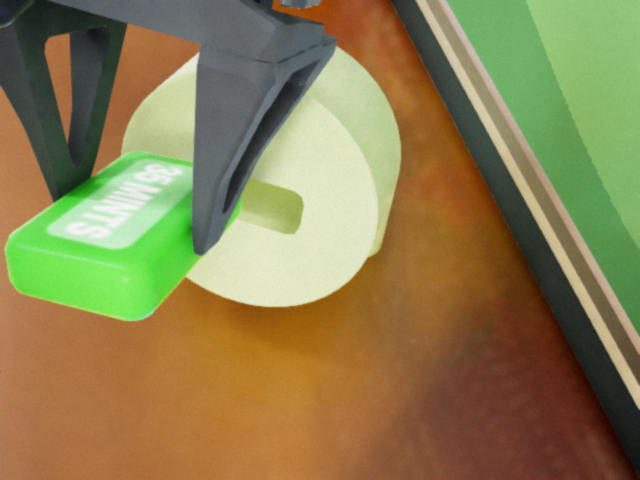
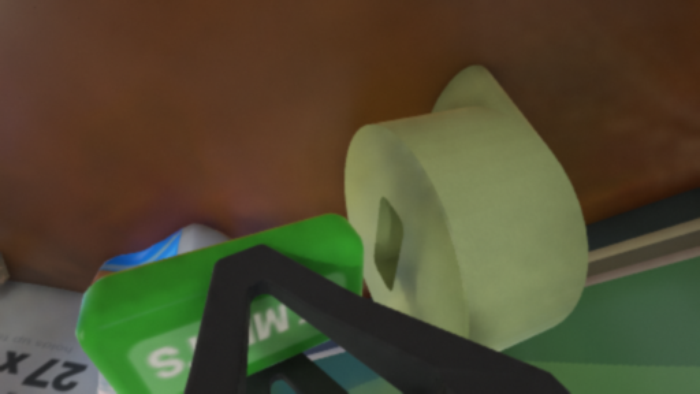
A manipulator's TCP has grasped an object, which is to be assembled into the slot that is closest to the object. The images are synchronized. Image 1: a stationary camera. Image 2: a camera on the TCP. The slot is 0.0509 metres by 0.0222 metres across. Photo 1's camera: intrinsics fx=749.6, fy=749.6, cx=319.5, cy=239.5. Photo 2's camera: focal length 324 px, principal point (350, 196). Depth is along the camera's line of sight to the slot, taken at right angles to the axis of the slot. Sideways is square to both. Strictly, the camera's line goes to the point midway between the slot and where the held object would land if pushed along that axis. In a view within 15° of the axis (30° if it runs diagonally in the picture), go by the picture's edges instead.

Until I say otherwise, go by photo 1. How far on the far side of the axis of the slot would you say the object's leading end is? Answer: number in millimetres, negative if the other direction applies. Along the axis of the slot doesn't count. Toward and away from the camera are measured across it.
-9

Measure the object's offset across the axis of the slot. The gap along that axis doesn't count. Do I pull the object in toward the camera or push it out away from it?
Push it out away from the camera, 9 mm.

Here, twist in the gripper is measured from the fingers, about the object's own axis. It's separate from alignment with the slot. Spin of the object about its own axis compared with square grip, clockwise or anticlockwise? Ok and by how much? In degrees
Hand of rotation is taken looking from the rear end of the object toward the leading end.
7 degrees anticlockwise

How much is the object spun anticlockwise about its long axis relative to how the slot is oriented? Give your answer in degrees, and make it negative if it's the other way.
+7

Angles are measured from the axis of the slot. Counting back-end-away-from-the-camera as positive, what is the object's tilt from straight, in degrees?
-3 degrees

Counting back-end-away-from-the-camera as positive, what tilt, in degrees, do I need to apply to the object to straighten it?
3 degrees

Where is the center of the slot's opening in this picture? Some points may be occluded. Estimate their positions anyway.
(244, 199)

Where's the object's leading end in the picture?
(188, 179)

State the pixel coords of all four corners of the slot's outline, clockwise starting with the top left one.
(190, 159), (306, 194), (297, 237), (186, 203)

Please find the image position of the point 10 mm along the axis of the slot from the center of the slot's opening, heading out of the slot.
(236, 211)

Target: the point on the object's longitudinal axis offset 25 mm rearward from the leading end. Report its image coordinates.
(157, 207)

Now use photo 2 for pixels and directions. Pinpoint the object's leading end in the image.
(355, 269)

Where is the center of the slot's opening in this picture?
(386, 246)

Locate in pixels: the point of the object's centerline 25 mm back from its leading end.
(291, 292)

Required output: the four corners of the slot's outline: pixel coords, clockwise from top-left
(381, 191), (405, 225), (391, 295), (373, 262)

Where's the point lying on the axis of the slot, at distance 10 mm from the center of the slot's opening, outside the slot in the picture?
(367, 252)

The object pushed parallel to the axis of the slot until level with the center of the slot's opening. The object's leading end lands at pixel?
(410, 252)

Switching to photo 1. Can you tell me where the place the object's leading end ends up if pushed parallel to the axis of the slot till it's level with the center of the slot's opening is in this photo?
(211, 152)

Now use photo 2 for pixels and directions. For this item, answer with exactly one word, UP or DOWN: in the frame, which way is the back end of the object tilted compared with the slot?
DOWN
